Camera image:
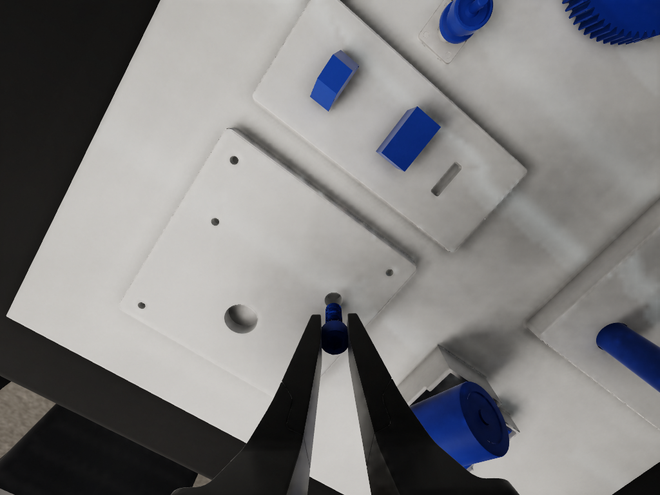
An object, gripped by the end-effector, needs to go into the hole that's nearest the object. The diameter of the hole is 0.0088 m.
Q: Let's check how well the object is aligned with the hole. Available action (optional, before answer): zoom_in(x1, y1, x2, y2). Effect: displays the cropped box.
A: zoom_in(270, 270, 370, 370)
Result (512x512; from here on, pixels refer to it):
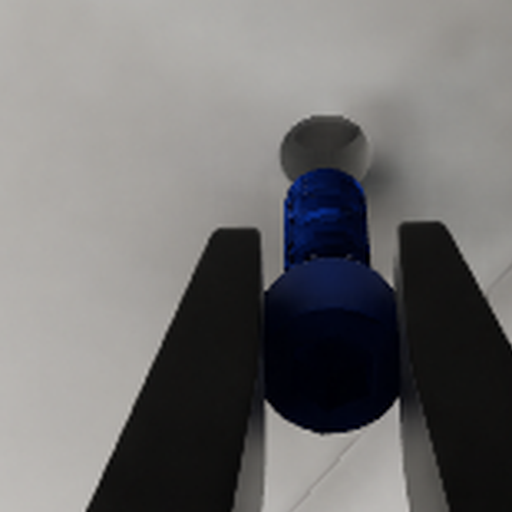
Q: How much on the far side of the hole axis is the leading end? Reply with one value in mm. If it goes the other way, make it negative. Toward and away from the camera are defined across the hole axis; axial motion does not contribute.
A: +3.9
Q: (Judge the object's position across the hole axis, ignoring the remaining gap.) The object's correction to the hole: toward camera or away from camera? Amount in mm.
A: Toward camera, 3.9 mm.
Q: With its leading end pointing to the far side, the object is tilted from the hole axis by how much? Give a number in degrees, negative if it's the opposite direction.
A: 0
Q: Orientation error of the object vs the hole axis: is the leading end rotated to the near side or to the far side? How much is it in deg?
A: 0°
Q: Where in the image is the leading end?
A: [324, 201]
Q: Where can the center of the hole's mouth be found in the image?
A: [325, 155]
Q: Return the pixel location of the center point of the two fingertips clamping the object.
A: [315, 257]
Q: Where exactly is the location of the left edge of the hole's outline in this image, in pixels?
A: [280, 156]
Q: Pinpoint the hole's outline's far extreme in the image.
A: [326, 195]
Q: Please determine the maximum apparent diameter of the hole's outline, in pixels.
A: 89
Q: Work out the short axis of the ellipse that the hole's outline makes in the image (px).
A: 79
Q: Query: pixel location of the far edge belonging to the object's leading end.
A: [326, 237]
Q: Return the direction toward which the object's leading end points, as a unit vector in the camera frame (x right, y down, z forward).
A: [-0.01, -0.32, 0.95]
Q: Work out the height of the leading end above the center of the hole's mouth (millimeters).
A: 2.3
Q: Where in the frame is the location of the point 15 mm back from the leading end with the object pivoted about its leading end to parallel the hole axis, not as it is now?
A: [327, 284]
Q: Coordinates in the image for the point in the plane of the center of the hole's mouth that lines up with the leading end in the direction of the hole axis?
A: [324, 189]
